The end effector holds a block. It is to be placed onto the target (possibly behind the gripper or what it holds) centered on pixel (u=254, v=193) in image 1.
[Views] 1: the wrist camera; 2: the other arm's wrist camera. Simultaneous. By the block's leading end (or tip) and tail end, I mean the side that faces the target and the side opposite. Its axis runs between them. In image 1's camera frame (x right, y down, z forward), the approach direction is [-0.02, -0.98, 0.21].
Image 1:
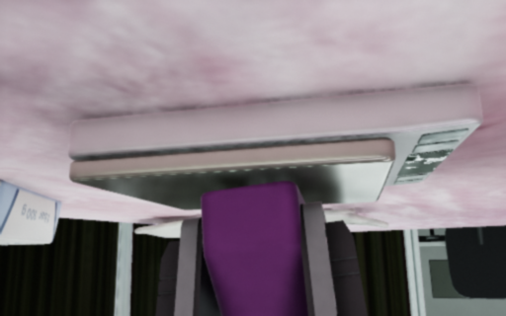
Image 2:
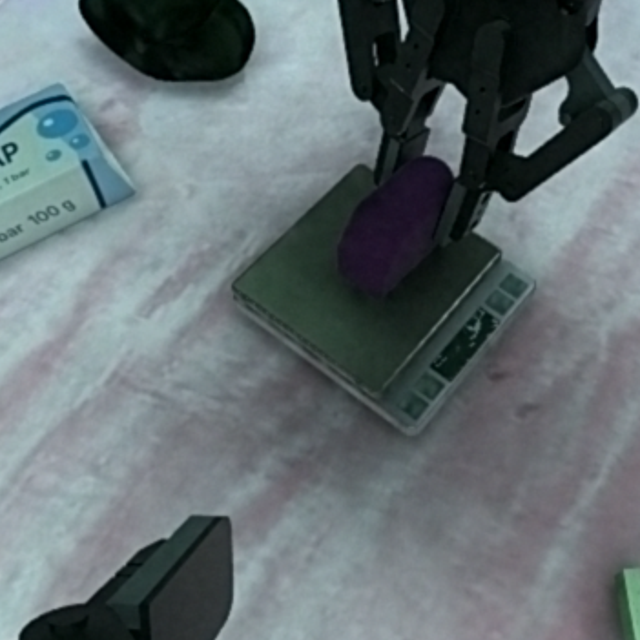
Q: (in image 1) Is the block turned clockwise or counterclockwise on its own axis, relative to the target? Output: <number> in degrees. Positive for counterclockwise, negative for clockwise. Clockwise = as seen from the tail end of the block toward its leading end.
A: -1
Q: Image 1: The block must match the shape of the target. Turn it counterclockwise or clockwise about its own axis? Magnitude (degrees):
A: Counterclockwise, 1°
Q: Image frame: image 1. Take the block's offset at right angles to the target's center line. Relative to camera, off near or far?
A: Near
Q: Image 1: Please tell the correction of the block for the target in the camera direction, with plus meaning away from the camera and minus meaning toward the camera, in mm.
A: +16.7 mm
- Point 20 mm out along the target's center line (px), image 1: [256, 248]
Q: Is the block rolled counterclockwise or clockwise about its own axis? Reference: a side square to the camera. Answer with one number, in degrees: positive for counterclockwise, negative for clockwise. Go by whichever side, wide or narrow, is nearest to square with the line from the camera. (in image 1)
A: 9
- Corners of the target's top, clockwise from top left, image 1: [59, 180], [400, 159], [378, 202], [183, 210]
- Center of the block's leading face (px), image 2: [398, 244]
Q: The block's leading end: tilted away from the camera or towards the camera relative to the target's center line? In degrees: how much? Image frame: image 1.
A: Away, 7°
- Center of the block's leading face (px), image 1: [265, 209]
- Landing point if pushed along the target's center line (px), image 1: [265, 187]
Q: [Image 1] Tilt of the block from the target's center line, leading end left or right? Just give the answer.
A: Left
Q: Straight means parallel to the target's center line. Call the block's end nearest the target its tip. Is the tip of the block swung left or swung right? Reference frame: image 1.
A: It's swung left.
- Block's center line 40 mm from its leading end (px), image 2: [406, 189]
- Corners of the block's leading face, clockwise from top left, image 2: [332, 268], [418, 192], [460, 222], [377, 302]
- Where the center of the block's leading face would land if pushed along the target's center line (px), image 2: [399, 253]
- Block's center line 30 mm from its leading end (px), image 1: [275, 302]
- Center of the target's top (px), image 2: [368, 267]
